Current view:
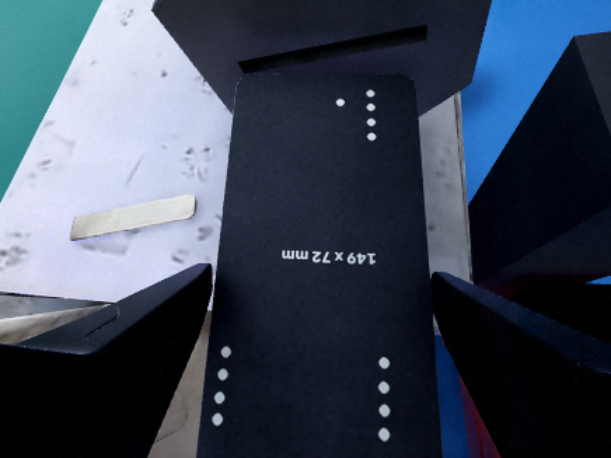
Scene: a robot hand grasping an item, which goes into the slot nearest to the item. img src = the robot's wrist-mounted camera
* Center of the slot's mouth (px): (326,51)
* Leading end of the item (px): (324,74)
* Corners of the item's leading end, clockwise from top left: (244,72), (408,72), (406,75), (245,75)
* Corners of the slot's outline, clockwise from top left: (236,61), (427,24), (426,40), (244,74)
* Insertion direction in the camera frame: [0.05, -0.91, 0.40]
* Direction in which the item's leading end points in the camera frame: [0.04, -0.96, 0.29]
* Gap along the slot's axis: 8.9 mm
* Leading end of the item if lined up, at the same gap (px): (326,68)
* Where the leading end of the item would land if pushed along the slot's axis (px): (325,57)
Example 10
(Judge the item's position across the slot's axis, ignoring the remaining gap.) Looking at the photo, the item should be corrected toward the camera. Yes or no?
Yes
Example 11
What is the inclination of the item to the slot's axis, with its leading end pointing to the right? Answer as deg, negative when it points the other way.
0
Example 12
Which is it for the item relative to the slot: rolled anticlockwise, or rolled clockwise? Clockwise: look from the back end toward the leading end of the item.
Clockwise
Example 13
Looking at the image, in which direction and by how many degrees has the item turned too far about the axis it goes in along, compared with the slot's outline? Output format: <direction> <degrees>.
clockwise 14
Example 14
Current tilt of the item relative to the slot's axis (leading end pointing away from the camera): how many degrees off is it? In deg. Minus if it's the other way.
-7
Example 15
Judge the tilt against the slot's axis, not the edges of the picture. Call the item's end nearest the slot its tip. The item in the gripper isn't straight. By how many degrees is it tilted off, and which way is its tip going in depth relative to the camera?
7°, tip toward the camera
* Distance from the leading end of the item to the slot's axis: 2.9 mm
